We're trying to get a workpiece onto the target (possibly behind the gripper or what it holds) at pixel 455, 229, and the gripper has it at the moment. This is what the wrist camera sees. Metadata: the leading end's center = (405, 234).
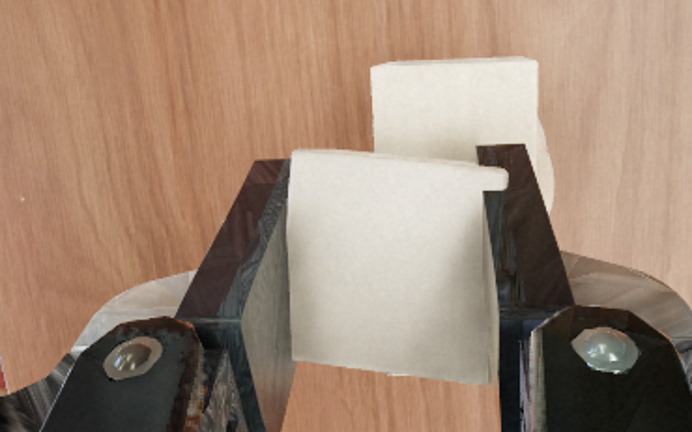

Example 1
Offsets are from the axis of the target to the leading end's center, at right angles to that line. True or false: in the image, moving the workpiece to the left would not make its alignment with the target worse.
False
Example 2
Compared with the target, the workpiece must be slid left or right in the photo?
Right
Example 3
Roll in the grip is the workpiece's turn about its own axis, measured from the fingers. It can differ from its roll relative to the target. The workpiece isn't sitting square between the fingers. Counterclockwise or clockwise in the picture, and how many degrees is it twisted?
Clockwise, 8°
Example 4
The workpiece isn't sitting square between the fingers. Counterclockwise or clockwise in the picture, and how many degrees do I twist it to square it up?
Counterclockwise, 8°
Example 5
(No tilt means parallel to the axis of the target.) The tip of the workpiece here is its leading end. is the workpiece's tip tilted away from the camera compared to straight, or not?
yes
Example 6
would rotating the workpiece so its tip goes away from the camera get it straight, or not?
no
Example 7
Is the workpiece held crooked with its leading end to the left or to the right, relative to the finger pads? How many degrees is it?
0 deg
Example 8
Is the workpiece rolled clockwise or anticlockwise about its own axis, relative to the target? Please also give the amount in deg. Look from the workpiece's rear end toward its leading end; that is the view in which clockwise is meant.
7 deg clockwise
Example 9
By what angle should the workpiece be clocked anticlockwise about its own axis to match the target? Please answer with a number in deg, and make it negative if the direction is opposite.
7
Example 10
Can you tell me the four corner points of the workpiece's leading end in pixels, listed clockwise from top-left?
(333, 149), (494, 164), (478, 322), (319, 302)
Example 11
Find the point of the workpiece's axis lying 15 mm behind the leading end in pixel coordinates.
(399, 247)
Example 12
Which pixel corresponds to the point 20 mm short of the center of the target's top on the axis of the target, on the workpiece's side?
(455, 268)
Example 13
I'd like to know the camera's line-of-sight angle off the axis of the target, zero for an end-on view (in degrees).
17
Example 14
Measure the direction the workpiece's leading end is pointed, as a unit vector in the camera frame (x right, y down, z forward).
[0.12, -0.02, 0.99]
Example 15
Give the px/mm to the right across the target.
5.5
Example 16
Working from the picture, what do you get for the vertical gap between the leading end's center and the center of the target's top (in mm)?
5
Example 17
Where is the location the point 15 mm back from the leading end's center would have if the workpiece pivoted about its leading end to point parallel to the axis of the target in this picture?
(397, 264)
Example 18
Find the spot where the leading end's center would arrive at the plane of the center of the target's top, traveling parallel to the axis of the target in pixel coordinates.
(407, 227)
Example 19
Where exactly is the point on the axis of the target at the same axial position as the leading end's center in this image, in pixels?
(455, 237)
